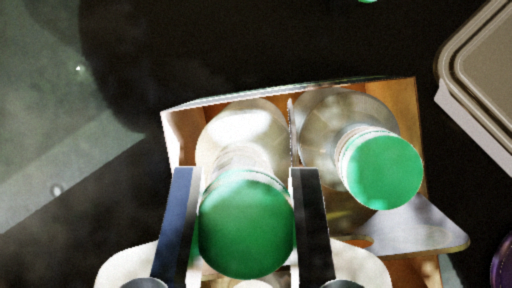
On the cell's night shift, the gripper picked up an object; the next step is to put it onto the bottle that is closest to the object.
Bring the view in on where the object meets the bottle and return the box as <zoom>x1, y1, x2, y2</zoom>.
<zoom>170, 98, 360, 288</zoom>
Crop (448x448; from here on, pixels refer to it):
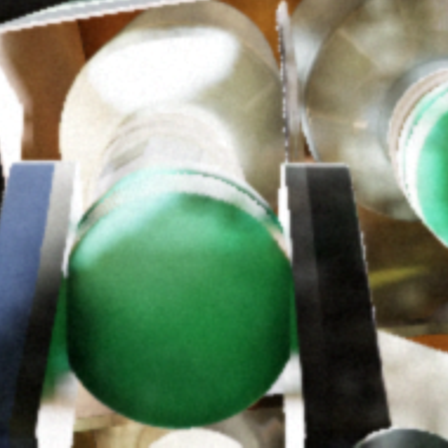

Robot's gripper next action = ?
Move the object 4.5 mm to the left and 2.6 mm toward the bottom of the picture. Then slide it straight on.

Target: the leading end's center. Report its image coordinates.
[180, 266]

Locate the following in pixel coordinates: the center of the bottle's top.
[158, 224]

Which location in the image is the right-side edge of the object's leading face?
[288, 266]

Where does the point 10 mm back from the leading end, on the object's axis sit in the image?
[178, 293]

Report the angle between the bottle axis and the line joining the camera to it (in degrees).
15

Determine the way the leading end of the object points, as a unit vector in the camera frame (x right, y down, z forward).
[0.00, -0.15, 0.99]
